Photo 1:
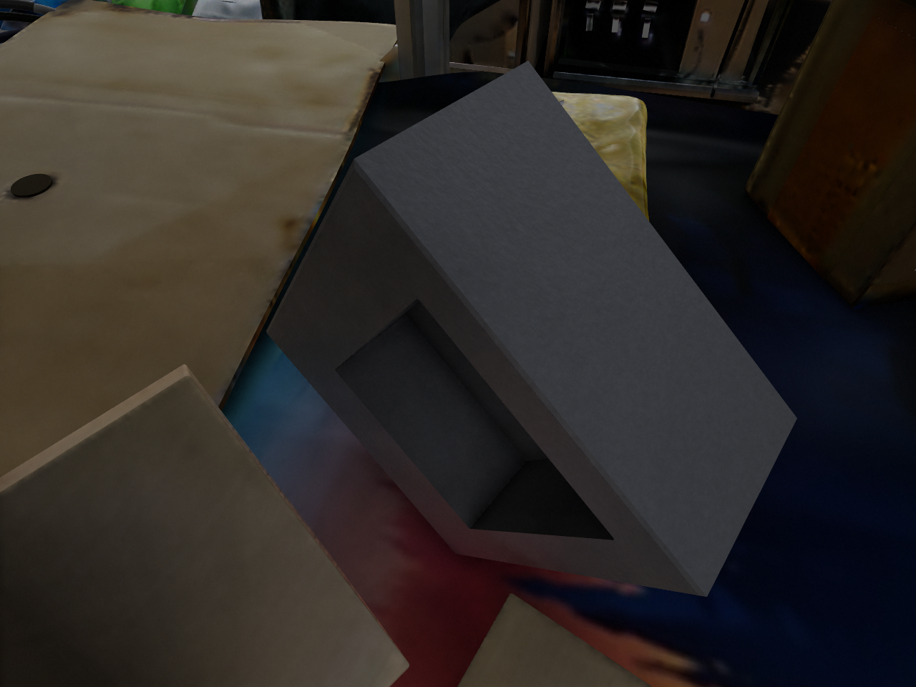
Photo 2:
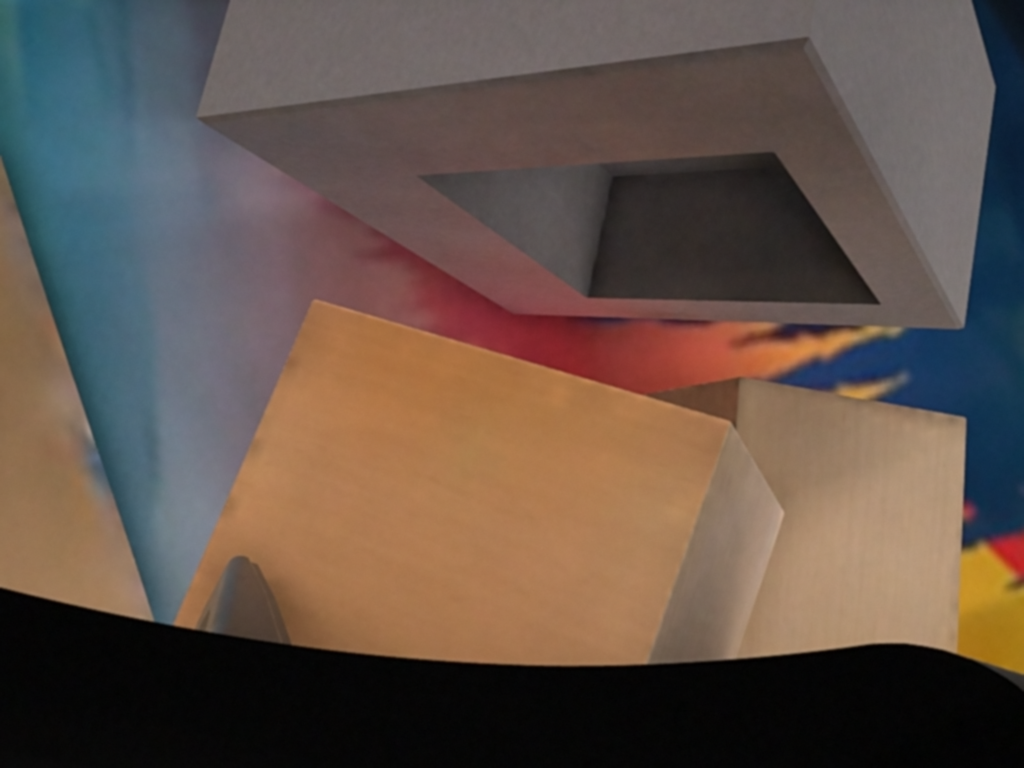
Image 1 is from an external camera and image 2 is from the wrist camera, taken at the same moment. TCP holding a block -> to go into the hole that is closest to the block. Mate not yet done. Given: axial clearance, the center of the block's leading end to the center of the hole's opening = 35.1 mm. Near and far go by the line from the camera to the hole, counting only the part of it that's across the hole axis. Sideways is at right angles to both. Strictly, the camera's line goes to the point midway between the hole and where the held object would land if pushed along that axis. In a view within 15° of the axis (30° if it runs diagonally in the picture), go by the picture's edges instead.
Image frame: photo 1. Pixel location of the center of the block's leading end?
[278, 487]

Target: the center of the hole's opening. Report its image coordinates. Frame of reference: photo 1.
[449, 439]

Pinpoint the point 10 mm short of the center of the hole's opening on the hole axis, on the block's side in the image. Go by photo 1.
[420, 469]

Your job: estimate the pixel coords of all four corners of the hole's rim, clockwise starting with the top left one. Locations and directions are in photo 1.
[334, 369], [417, 298], [615, 540], [469, 528]

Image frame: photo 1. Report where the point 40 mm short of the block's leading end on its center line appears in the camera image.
[75, 642]

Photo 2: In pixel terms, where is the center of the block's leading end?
[570, 414]

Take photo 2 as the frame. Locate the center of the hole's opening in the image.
[657, 242]

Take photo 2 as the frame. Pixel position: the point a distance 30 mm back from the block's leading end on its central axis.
[497, 606]

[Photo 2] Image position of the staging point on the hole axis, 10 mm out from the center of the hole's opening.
[647, 297]

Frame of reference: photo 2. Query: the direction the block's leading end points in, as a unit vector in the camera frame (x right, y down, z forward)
[0.36, -0.92, 0.16]

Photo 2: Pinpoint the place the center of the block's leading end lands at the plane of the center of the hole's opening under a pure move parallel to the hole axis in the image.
[614, 197]

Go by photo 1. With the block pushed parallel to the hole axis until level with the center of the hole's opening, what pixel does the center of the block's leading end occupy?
[400, 378]

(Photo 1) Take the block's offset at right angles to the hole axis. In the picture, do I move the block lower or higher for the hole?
Move it lower in the picture.

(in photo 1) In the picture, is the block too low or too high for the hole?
It's too high in the picture.

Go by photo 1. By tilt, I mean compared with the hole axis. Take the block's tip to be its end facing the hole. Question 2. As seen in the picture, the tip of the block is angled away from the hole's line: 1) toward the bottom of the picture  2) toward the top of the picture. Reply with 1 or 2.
1

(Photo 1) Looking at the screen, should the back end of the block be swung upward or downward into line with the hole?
downward

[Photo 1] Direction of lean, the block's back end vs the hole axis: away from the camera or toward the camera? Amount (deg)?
away, 7°

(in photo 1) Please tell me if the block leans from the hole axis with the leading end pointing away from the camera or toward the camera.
toward

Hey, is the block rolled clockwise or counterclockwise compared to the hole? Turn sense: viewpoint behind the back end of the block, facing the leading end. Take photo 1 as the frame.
clockwise

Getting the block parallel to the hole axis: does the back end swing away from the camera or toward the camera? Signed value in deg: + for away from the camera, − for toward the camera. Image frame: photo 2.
-1

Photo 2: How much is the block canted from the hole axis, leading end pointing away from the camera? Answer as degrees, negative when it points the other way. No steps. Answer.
-1

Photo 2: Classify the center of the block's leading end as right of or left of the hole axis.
left
